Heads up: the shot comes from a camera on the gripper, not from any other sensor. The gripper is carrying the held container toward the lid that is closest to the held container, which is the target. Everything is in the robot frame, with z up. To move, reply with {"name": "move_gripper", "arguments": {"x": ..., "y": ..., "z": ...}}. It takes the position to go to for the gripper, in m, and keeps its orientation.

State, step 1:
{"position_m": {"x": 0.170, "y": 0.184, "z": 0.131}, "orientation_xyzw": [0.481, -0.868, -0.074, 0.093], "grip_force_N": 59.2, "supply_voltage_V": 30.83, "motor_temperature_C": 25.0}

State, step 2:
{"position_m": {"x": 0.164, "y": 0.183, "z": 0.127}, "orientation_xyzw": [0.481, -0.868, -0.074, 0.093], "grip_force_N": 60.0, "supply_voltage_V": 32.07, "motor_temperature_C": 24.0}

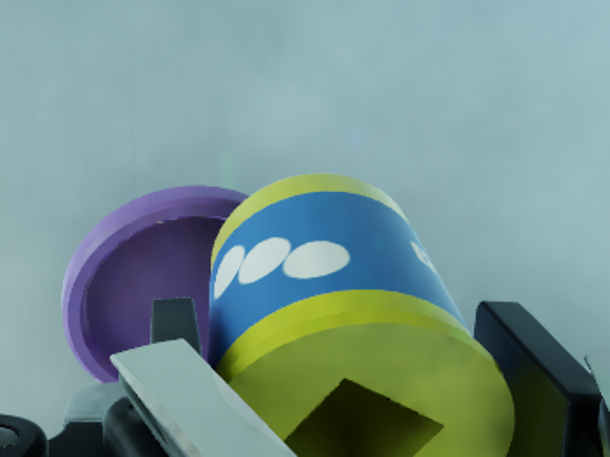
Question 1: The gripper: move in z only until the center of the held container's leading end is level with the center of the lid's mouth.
{"name": "move_gripper", "arguments": {"x": 0.164, "y": 0.183, "z": 0.119}}
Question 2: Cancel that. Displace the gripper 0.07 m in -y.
{"name": "move_gripper", "arguments": {"x": 0.164, "y": 0.113, "z": 0.127}}
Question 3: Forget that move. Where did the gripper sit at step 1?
{"x": 0.170, "y": 0.184, "z": 0.131}
